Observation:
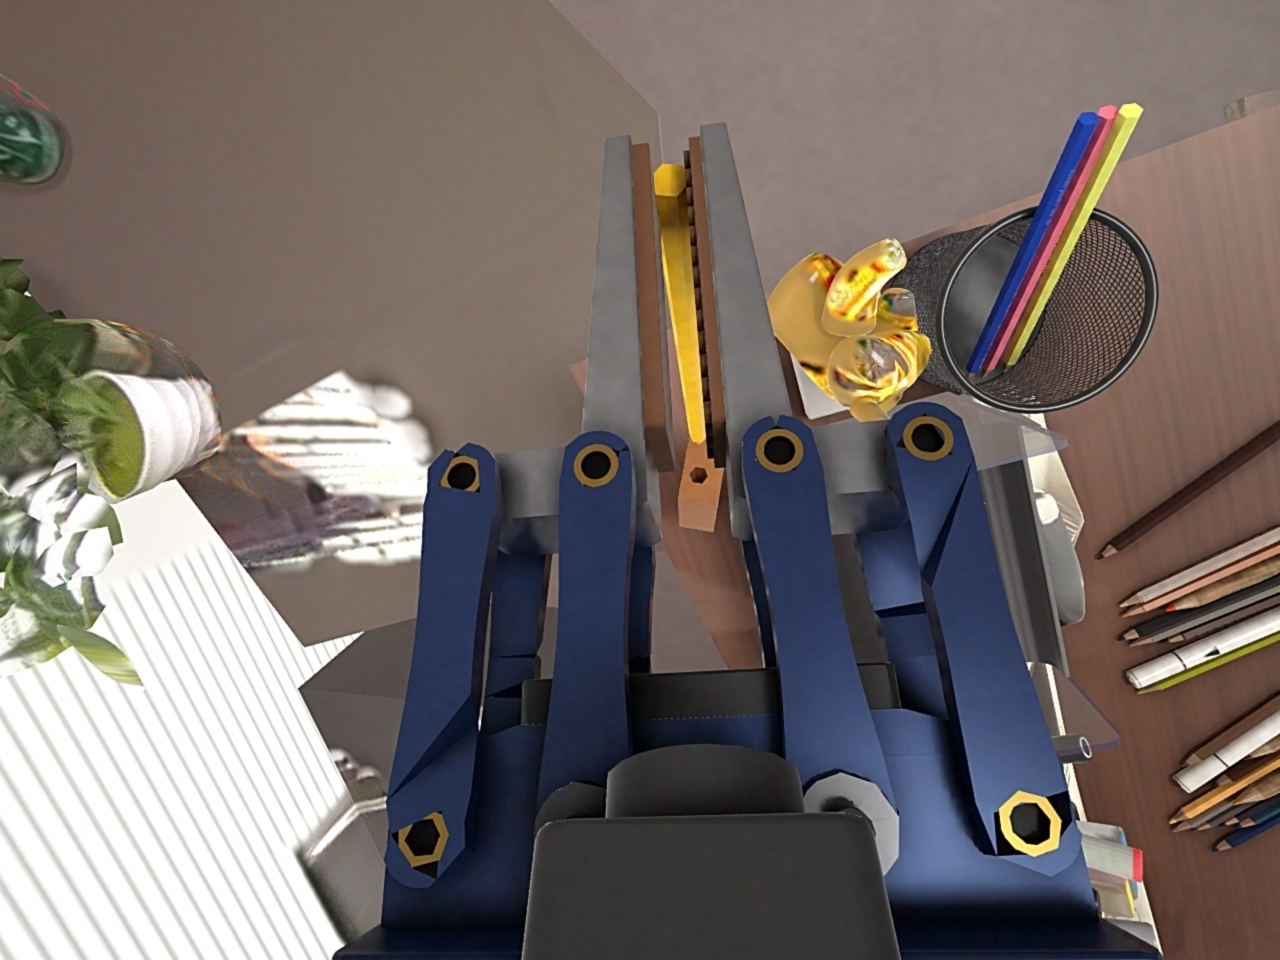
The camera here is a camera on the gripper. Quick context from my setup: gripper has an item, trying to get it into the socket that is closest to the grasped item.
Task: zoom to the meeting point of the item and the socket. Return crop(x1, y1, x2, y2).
crop(630, 380, 750, 500)
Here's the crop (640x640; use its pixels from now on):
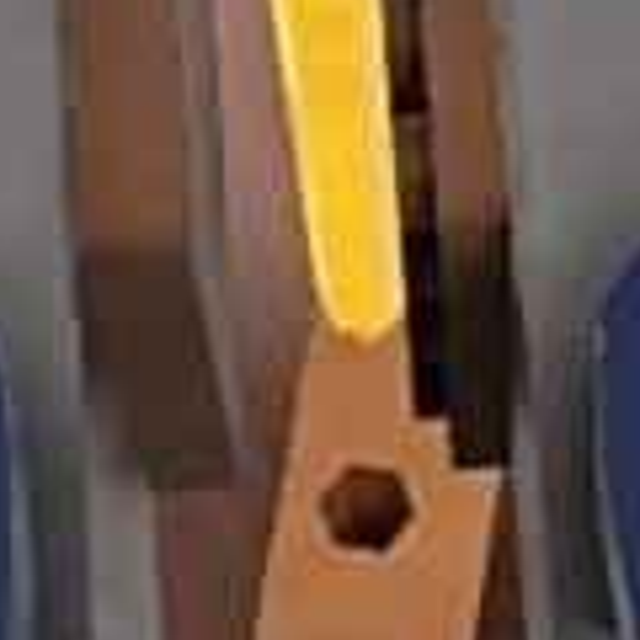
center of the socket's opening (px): (366,508)
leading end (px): (370,336)
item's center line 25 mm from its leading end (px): (359,238)
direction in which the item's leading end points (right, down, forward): [0.12, 0.23, 0.97]
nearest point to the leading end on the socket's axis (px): (375,297)
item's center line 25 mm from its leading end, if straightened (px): (375,203)
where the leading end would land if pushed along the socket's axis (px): (361,541)
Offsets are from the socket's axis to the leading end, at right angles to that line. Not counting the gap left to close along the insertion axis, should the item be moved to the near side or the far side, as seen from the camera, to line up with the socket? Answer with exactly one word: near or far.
far
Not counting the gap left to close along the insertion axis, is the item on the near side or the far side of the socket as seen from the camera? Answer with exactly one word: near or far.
near
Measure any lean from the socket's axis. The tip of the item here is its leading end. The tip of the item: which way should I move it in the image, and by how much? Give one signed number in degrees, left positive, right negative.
3°
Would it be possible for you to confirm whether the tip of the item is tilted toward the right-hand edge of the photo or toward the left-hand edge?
It is tilted toward the right-hand edge.
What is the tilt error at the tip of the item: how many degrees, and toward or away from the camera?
6° away from the camera
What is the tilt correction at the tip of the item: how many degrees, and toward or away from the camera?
6° toward the camera
